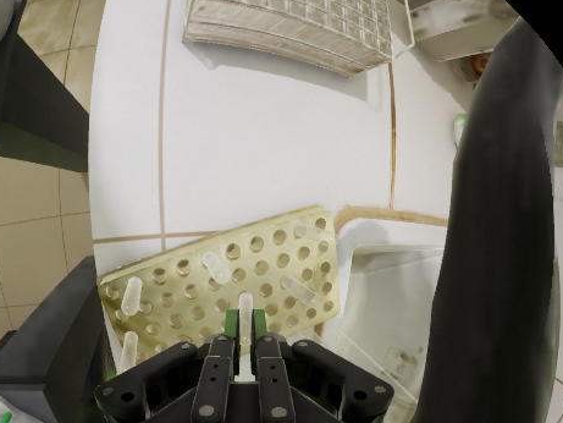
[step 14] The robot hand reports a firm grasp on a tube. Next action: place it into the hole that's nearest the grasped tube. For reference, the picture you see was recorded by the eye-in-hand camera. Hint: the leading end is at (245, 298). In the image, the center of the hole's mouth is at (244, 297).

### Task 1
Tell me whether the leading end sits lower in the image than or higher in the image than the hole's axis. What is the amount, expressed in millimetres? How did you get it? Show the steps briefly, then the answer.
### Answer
Leading end at (245, 298), hole at (244, 297)
Gap along the axis ≈ 2.7 mm
Pushed straight in, it lands at (244, 297)
Its miss has a component of 0.0 px toward the top of the picture
Scale that way ≈ 1.06 px/mm
Offset = 0.0 / 1.06 = 0.0 mm
=> 0.0 mm
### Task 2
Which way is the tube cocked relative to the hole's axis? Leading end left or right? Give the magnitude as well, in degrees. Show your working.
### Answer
Leading end at (245, 298)
50 mm back along its center line: (245, 325)
If it were straight, that would be at (267, 324)
The difference has a component of 21.0 px left
At about 1.36 px/mm, that's 21.0 / 1.36 = 15.4 mm
Its back end leans asin(15.4 / 50) = 18° that way, so its leading end points right
=> right, 18 deg
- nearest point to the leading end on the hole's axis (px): (245, 298)
